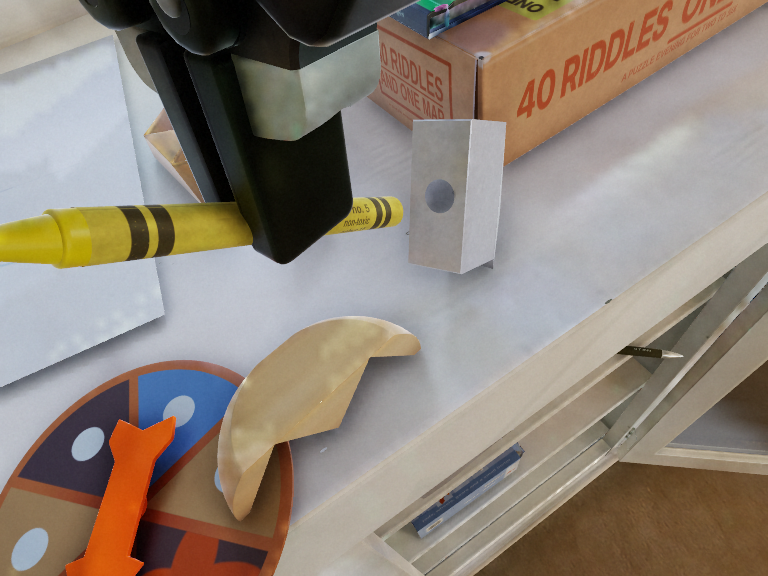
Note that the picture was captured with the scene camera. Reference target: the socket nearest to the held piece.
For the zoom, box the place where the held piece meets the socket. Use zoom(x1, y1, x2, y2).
zoom(300, 120, 450, 270)
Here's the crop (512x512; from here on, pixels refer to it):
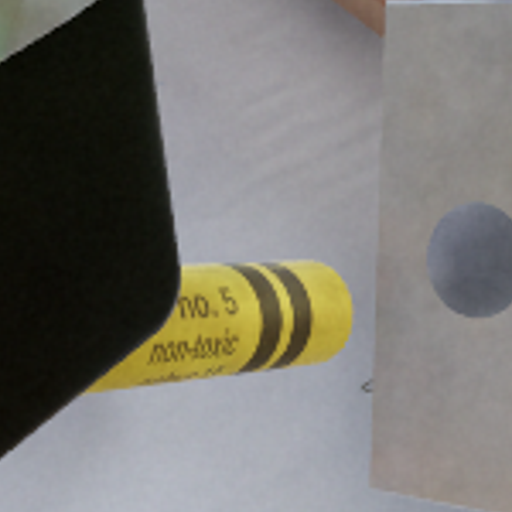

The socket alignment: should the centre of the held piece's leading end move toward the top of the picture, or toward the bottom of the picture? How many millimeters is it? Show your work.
Leading end at [312, 312], socket at [476, 260]
Gap along the axis ≈ 24.9 mm
Pushed straight in, it lands at [468, 281]
Its miss has a component of 18.8 px toward the bottom of the picture
Scale that way ≈ 11.04 px/mm
Offset = 18.8 / 11.04 = 1.7 mm
So: Up, 1.7 mm

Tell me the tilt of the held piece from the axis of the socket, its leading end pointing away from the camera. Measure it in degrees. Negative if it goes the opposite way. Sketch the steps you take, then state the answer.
If it were straight, the held piece would be seen about 36° from end-on
It's seen about 34° from end-on
Its tail end leans 36 - 34 = 2° nearer to the camera, so its leading end points further from the camera
So: +2

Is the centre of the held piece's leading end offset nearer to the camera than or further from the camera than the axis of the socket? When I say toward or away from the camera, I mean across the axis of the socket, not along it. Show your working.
Leading end at [312, 312], socket at [476, 260]
Gap along the axis ≈ 24.9 mm
Pushed straight in, it lands at [468, 281]
Its miss has a component of 10.9 px further from the camera
Scale that way ≈ 9.52 px/mm
Offset = 10.9 / 9.52 = 1.1 mm
So: Further
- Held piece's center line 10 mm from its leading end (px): [238, 318]
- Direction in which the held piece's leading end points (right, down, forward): [0.57, -0.18, 0.80]
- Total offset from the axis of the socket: 2.1 mm
